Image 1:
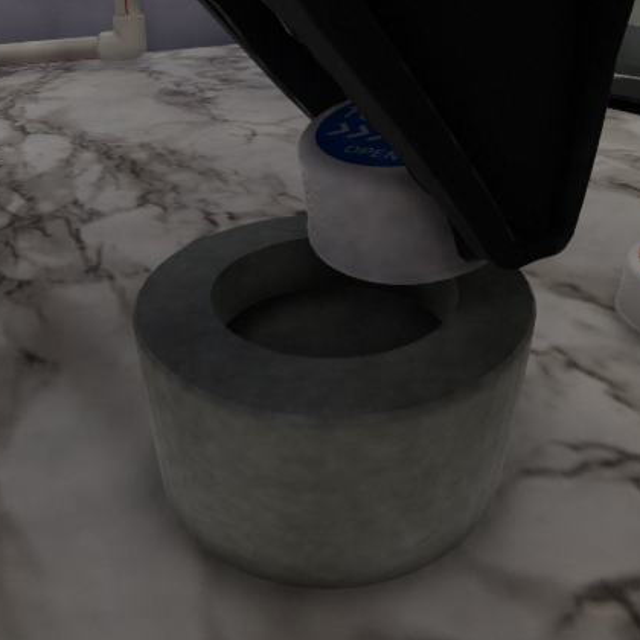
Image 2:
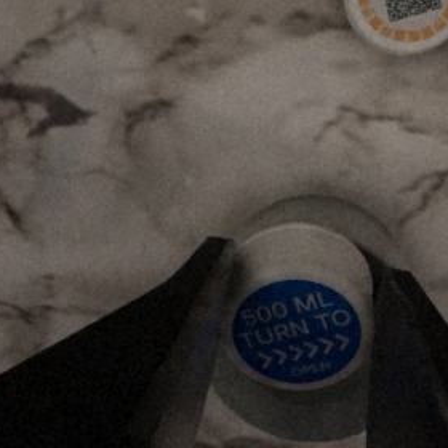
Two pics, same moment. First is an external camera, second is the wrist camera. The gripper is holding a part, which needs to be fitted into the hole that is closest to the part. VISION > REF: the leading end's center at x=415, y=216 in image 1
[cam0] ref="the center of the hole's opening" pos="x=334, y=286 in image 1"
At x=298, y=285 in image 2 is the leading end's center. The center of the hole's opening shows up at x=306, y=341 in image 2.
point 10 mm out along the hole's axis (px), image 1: x=333, y=215
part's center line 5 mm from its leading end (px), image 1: x=412, y=187
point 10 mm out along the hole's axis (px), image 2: x=303, y=366
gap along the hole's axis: 5.1 mm
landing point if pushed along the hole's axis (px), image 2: x=300, y=275
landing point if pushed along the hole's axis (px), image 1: x=413, y=248
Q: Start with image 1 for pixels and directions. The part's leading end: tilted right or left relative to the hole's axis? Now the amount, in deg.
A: right, 7 deg
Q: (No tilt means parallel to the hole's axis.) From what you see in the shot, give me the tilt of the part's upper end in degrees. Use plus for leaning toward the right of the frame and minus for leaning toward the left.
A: -7°
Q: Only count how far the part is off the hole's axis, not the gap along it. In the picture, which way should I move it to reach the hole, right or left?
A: left
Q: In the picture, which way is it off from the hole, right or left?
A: right
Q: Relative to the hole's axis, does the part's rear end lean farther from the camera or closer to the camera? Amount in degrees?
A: closer, 10 deg
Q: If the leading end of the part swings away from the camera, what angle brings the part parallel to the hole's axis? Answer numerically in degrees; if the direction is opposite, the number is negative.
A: -10
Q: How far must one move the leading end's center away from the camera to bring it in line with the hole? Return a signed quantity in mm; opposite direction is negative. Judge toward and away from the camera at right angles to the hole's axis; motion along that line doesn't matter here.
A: -11.5
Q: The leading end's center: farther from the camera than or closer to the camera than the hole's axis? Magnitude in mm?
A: farther, 11.5 mm
